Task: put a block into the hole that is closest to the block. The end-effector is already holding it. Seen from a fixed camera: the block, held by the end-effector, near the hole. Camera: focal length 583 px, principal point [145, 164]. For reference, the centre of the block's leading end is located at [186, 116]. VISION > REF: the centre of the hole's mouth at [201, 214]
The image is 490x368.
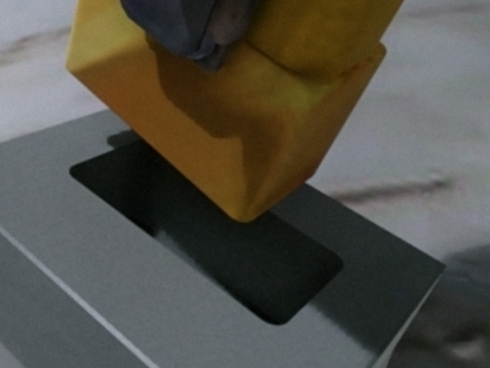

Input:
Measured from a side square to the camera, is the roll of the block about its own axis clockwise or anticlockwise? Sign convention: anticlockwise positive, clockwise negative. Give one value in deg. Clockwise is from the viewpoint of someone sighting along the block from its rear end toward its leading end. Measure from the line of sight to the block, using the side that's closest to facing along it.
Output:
-30.2

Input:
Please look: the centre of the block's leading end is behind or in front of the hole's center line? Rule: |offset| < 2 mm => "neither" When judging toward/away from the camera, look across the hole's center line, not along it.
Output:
behind

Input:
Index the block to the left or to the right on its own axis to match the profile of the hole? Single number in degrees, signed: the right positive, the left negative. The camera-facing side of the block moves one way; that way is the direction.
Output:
1.2

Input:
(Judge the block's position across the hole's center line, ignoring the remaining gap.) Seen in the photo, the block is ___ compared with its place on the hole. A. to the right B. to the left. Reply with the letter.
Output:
B

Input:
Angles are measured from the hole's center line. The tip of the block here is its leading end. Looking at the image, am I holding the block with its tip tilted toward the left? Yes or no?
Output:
Yes

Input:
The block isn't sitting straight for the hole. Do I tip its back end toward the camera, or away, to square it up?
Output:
Away

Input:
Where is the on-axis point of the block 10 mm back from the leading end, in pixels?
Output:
[198, 86]

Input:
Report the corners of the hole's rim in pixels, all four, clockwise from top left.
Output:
[62, 169], [150, 135], [349, 262], [277, 331]

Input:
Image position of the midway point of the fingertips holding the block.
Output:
[226, 11]

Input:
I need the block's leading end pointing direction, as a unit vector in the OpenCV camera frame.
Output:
[-0.23, 0.69, 0.69]

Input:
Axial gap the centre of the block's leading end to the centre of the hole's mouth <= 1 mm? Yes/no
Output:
no

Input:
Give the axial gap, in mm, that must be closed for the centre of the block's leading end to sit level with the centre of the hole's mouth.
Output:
18.0 mm

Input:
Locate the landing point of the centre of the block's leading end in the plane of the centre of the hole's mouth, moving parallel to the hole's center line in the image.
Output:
[171, 174]
